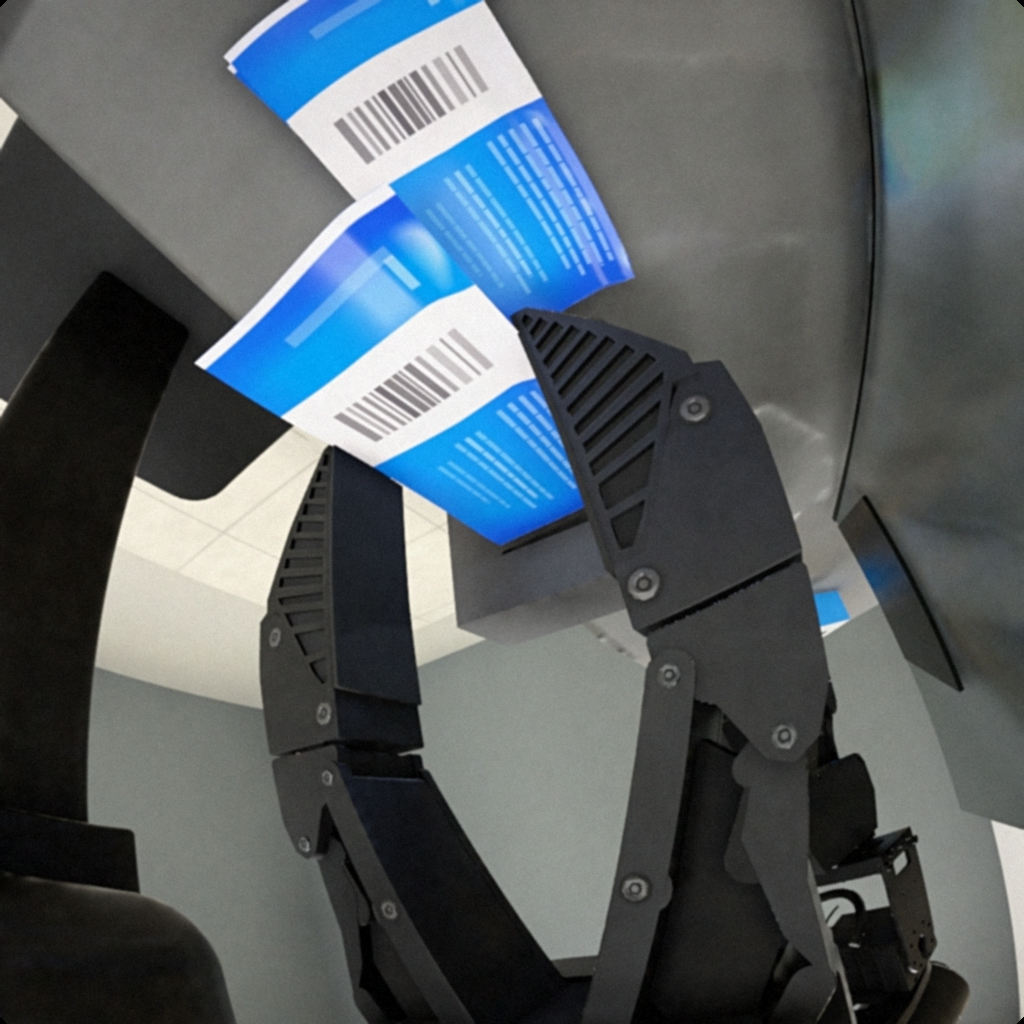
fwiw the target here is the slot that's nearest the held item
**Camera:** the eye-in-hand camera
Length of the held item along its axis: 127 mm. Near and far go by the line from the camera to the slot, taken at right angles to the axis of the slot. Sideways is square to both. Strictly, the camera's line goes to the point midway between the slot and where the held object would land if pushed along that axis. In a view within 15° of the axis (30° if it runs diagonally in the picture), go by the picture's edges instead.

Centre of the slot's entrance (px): (568, 523)
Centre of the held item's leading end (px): (566, 515)
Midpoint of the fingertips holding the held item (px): (446, 402)
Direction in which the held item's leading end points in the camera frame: [0.51, 0.35, 0.79]
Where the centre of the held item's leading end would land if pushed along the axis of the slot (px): (571, 519)
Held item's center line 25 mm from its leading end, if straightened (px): (535, 483)
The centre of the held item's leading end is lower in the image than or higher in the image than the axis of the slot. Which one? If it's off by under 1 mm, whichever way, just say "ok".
Higher
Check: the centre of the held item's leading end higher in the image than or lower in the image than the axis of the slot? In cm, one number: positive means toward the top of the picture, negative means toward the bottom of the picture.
0.16
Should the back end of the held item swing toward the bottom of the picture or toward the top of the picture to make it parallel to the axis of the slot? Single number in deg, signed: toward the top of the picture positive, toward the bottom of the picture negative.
2.9
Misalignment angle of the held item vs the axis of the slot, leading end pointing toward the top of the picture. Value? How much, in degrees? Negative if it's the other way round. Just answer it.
2.9
